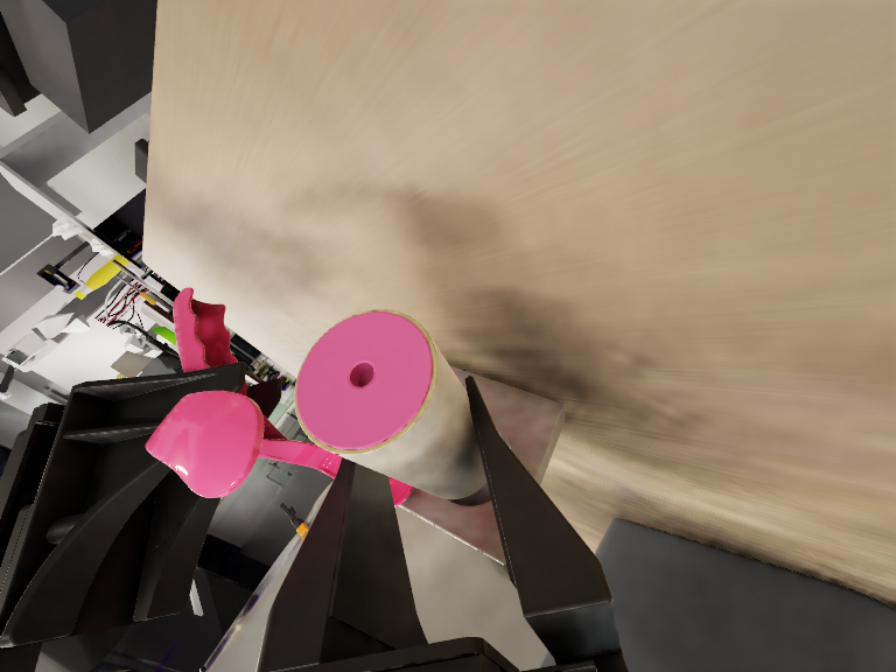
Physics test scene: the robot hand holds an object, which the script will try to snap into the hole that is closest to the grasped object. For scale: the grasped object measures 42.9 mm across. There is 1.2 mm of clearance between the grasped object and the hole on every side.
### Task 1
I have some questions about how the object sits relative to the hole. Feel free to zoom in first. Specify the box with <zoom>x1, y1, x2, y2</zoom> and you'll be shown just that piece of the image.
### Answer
<zoom>270, 250, 600, 580</zoom>
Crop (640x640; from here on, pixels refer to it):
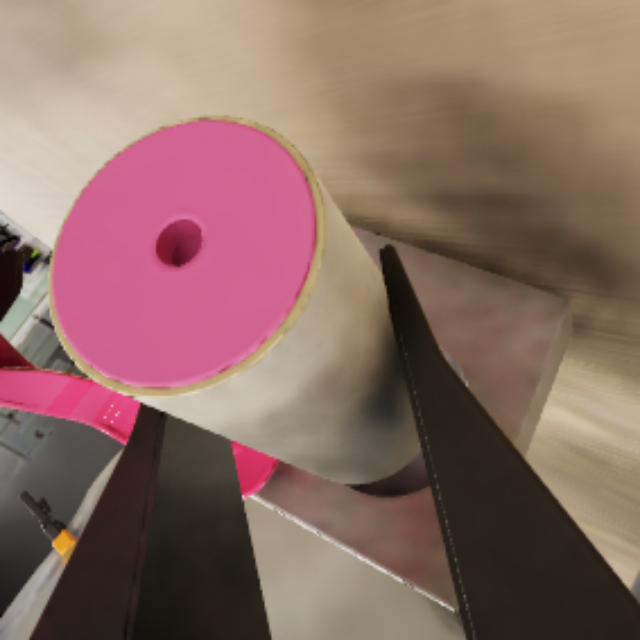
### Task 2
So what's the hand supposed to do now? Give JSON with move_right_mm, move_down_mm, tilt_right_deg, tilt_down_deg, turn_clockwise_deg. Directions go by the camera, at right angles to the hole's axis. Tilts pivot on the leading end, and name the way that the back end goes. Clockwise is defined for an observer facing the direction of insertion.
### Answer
{"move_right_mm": 3.3, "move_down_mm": -2.9, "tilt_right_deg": 1, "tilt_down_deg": -6, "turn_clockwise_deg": 0}
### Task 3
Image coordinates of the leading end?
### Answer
(357, 392)
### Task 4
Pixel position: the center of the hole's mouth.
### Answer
(389, 409)
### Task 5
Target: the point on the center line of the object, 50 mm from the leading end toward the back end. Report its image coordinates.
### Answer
(292, 338)
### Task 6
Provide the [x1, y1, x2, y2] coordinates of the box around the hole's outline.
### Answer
[310, 332, 471, 496]
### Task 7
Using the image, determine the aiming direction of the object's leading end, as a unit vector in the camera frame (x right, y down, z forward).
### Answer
[0.27, 0.46, 0.85]
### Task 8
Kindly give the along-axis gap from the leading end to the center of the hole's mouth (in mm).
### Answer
24 mm
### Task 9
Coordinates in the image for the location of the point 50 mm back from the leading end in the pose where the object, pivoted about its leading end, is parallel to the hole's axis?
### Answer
(296, 311)
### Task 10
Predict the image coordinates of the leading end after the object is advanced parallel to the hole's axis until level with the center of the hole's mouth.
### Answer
(378, 421)
